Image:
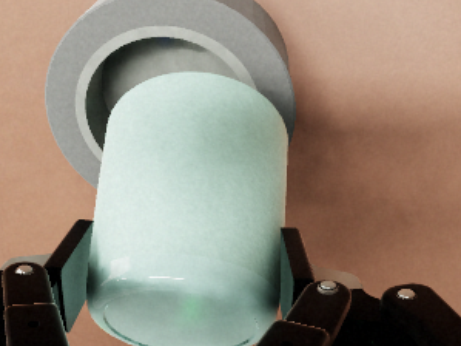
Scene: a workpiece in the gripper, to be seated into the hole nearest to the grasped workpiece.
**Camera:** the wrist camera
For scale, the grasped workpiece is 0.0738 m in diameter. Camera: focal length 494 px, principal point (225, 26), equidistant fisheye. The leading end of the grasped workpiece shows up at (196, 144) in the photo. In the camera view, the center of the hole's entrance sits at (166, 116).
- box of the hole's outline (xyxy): [85, 36, 250, 184]
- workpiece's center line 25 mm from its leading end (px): (192, 191)
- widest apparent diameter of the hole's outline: 167 px
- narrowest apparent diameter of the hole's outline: 145 px
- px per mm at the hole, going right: 2.3
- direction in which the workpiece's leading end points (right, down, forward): [0.02, -0.51, 0.86]
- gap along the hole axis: 19 mm
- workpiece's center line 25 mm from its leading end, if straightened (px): (190, 179)
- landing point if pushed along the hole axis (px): (200, 121)

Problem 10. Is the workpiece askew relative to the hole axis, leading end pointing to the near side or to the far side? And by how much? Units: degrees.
near side, 13 deg

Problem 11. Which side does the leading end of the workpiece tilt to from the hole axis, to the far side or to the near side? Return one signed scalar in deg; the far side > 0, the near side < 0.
-13

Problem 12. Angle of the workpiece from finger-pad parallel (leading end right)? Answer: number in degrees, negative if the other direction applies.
0

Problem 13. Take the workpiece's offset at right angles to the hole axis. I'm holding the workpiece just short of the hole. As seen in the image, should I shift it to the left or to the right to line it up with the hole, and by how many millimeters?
To the left, 15 mm

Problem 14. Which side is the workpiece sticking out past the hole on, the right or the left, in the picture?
right
